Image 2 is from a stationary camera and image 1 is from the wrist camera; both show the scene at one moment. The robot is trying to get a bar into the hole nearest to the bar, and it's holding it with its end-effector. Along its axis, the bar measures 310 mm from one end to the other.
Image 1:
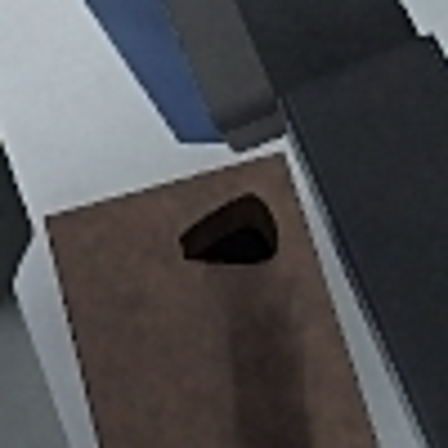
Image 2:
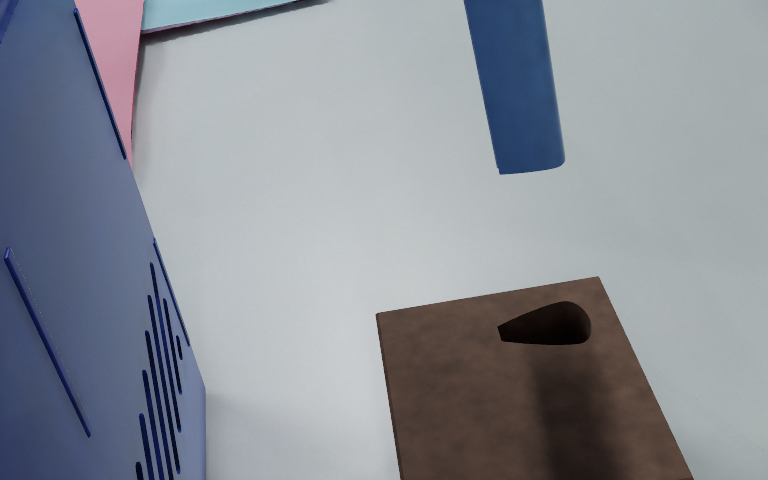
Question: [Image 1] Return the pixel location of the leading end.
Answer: (213, 125)
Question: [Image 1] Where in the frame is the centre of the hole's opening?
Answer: (228, 235)
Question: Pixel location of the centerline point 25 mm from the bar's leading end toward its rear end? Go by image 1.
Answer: (192, 87)
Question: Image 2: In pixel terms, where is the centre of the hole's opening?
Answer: (544, 326)
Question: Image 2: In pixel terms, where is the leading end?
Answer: (531, 162)
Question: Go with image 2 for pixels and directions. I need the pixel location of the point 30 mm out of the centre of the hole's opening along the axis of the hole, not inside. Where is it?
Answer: (540, 200)
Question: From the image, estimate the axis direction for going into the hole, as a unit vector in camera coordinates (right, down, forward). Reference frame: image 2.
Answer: [0.12, 0.80, 0.59]
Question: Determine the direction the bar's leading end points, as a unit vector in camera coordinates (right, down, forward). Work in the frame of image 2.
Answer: [0.23, 0.78, 0.59]
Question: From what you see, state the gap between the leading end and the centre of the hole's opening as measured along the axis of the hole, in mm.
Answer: 29.8
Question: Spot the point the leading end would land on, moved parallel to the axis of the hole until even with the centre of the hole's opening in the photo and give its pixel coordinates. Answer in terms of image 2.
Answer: (536, 284)
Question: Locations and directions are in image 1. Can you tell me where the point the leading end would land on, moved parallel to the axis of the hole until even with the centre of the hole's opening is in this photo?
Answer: (215, 166)
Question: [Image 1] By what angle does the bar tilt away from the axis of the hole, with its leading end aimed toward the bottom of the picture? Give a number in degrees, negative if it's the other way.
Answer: -1.3
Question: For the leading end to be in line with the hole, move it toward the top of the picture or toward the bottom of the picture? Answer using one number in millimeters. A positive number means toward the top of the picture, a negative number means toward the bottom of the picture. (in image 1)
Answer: -12.8
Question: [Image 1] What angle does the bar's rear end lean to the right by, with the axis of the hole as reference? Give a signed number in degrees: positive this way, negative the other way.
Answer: -6.3
